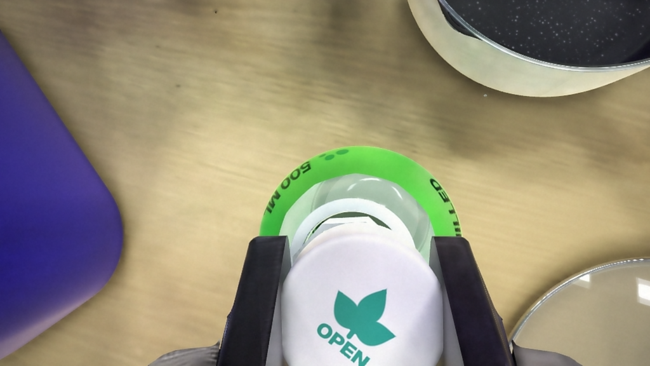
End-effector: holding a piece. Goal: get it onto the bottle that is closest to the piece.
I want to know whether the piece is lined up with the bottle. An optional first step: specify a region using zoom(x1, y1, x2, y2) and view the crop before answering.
zoom(270, 116, 520, 366)
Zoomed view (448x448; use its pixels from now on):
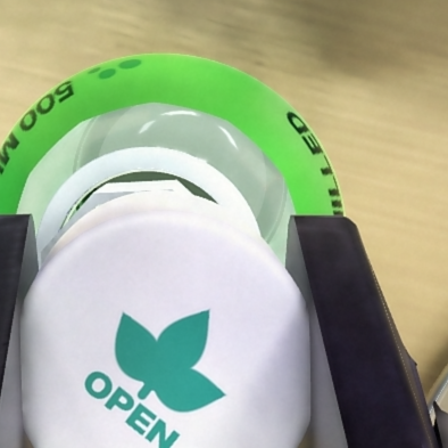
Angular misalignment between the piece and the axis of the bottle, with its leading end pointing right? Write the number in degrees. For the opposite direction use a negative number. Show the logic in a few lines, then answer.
Leading end at [160, 319]
20 mm back along its center line: [163, 363]
If it were straight, that would be at [150, 364]
The difference has a component of 12.4 px right
At about 10.55 px/mm, that's 12.4 / 10.55 = 1.2 mm
Its tail end leans asin(1.2 / 20) = 3° that way, so its leading end points left
=> -3
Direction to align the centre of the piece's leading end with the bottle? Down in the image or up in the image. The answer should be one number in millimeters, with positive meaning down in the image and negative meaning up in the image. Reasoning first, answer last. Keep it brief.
Leading end at [160, 319], bottle at [138, 287]
Gap along the axis ≈ 3.4 mm
Pushed straight on, it lands at [161, 313]
Its miss has a component of 25.4 px down in the image
Scale that way ≈ 8.38 px/mm
Offset = 25.4 / 8.38 = 3.0 mm
=> -3.0
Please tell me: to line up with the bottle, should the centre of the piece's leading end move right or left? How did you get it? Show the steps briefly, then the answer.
Leading end at [160, 319], bottle at [138, 287]
Gap along the axis ≈ 3.4 mm
Pushed straight on, it lands at [161, 313]
Its miss has a component of 23.1 px right
Scale that way ≈ 8.36 px/mm
Offset = 23.1 / 8.36 = 2.8 mm
=> Left
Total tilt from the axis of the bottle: 3°
